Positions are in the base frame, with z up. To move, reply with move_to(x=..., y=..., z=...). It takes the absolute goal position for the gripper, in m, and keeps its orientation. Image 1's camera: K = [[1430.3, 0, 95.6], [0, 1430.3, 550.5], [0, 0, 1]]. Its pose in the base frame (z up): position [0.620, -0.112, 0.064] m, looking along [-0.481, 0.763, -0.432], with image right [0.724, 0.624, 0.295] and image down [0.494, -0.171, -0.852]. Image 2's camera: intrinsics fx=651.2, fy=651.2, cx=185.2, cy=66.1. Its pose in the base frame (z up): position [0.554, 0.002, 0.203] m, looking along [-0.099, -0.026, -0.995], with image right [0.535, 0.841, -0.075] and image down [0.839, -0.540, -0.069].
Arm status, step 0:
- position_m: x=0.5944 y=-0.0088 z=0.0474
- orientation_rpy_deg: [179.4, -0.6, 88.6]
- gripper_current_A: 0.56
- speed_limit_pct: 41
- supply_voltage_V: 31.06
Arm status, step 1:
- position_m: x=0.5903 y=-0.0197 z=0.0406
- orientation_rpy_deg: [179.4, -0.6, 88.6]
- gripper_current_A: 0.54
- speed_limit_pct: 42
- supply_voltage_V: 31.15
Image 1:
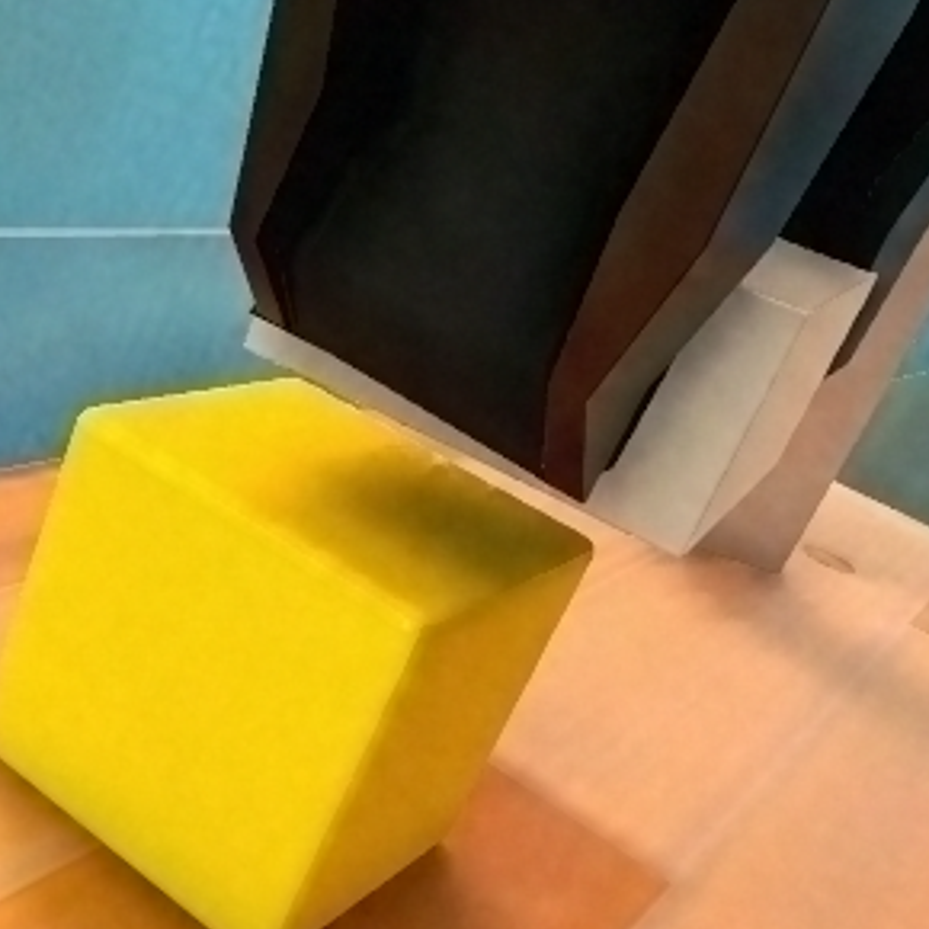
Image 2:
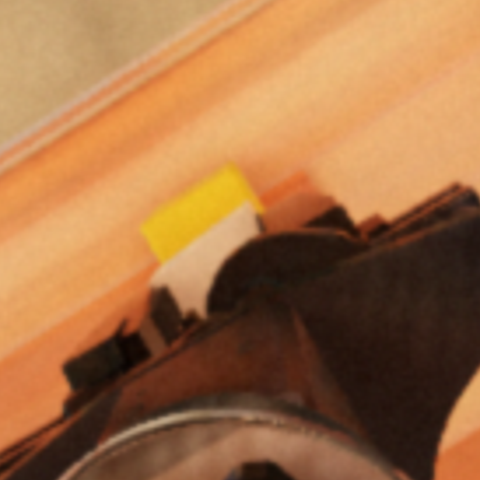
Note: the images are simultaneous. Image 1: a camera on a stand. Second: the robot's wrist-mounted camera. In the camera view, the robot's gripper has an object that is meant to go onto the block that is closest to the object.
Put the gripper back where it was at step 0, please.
move_to(x=0.5944, y=-0.0088, z=0.0474)
